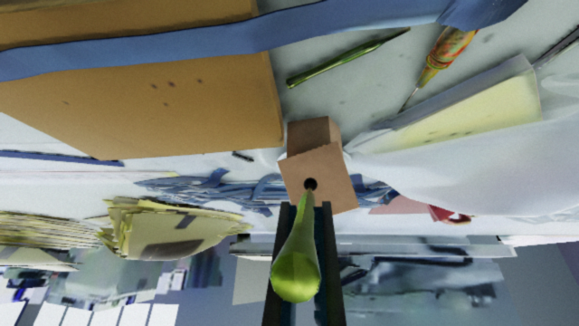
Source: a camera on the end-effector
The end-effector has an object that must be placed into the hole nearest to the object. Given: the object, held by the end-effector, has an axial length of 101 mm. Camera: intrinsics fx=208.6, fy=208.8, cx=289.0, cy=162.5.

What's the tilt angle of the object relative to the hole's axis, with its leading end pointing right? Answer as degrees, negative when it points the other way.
0.6

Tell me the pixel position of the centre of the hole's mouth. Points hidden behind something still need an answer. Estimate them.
(310, 184)

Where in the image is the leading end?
(309, 190)

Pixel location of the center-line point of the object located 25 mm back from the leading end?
(308, 198)

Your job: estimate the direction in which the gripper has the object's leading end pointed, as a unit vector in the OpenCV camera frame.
[0.13, -0.05, 0.99]

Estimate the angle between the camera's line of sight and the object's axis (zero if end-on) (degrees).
10.2

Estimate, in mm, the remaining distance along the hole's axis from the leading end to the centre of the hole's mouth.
Hard to tell from nearly end-on: probably 18 to 36 mm. A look from the side would settle it.

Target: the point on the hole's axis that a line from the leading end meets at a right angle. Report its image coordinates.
(309, 189)

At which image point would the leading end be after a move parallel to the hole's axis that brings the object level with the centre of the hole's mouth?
(310, 184)

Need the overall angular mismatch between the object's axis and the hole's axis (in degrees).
0.7
